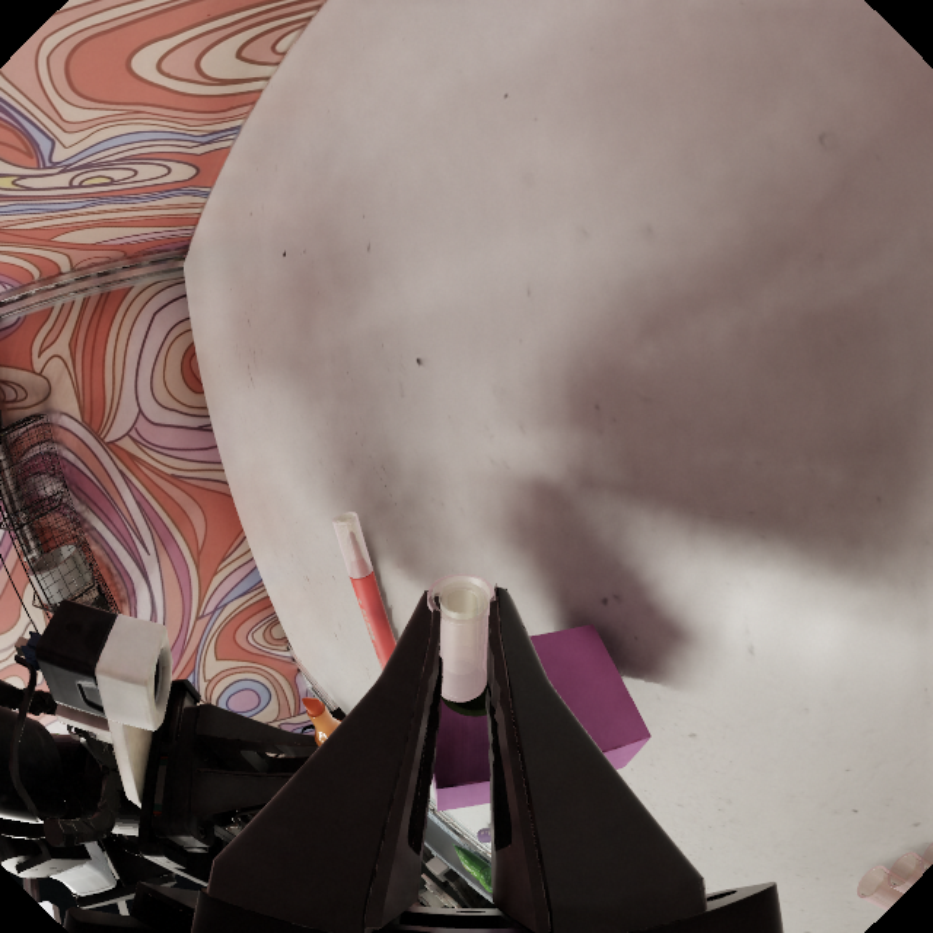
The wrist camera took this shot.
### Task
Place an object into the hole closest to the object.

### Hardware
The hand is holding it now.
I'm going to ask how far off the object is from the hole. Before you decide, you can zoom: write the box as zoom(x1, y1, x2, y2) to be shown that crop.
zoom(360, 560, 550, 750)
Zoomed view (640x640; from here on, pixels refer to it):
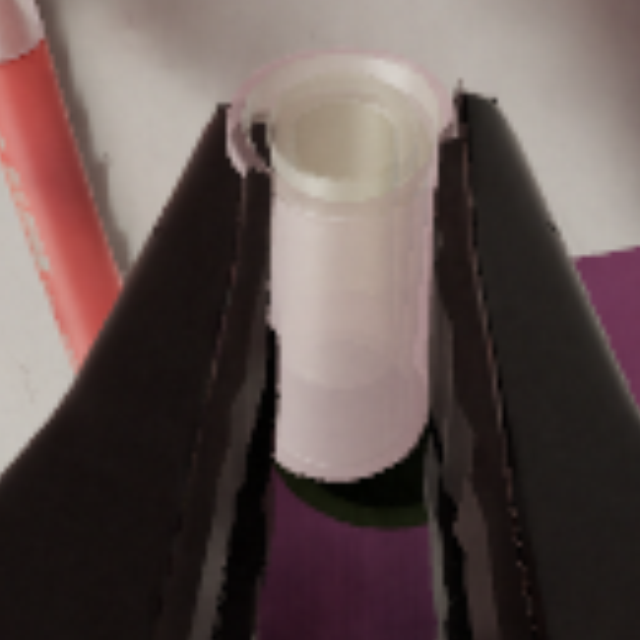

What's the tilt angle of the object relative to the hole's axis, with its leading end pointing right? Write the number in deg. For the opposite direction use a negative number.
+1

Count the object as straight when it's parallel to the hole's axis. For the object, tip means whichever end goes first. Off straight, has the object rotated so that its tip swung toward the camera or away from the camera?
Away from the camera

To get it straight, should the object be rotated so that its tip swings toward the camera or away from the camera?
Toward the camera

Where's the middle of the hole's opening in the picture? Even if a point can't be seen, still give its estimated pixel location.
[384, 427]

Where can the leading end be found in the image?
[336, 403]

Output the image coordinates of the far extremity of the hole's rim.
[389, 351]

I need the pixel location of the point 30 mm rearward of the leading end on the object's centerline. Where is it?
[341, 185]

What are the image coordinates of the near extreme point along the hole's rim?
[378, 508]

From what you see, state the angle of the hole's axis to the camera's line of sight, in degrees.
32 degrees

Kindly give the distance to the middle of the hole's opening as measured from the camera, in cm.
12.7 cm

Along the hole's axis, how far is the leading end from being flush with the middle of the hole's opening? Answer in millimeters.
4 mm

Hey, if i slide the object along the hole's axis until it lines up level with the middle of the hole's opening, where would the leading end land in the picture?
[335, 424]

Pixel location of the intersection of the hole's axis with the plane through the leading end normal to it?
[386, 406]

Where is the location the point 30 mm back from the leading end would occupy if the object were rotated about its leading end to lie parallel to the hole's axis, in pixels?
[350, 172]
